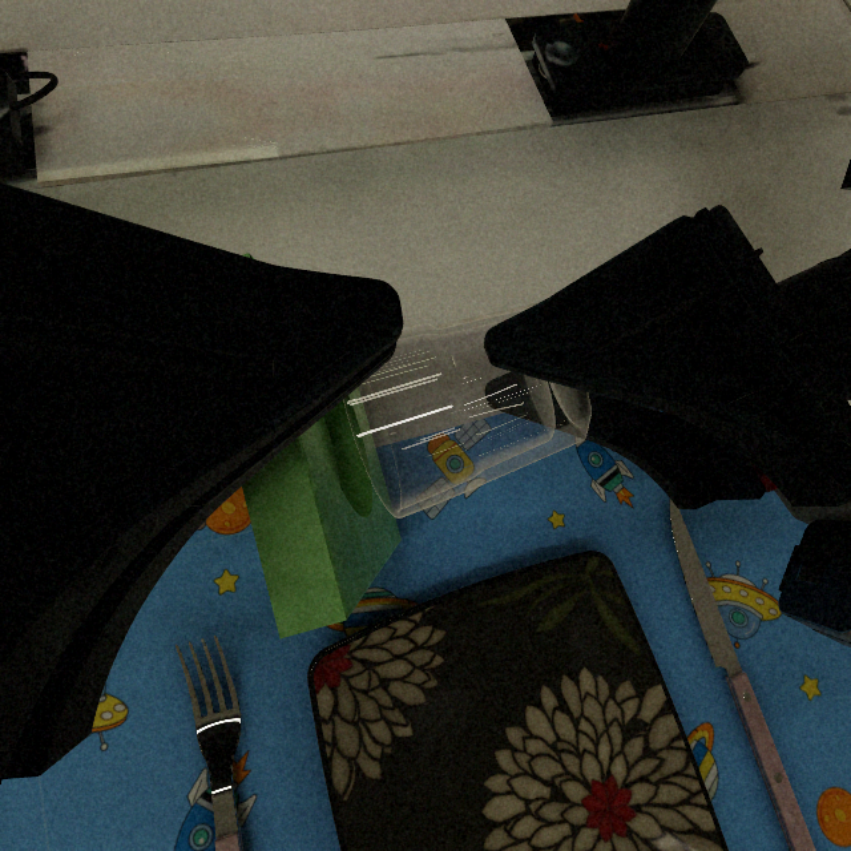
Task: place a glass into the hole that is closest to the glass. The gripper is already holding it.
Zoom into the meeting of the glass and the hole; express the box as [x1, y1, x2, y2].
[210, 300, 560, 650]
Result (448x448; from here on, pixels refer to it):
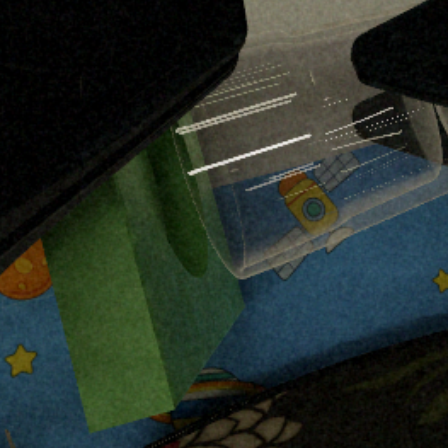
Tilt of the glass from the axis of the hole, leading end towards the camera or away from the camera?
Away
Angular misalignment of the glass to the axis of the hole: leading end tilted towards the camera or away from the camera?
Away
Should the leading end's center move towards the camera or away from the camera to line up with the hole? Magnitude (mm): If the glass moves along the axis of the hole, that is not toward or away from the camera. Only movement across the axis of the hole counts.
Can't tell exactly from this view: probably between 4 mm towards and 8 mm away. I'd look again from closer, or from another side.
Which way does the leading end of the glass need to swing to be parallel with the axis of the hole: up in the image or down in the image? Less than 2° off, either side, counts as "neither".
neither
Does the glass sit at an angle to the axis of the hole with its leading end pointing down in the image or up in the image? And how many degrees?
Down, 1°
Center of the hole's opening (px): [170, 164]
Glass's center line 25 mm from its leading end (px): [273, 146]
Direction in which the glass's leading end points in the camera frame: [-0.95, 0.30, 0.07]
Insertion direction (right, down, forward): [-0.96, 0.29, 0.04]
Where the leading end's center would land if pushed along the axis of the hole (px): [173, 177]
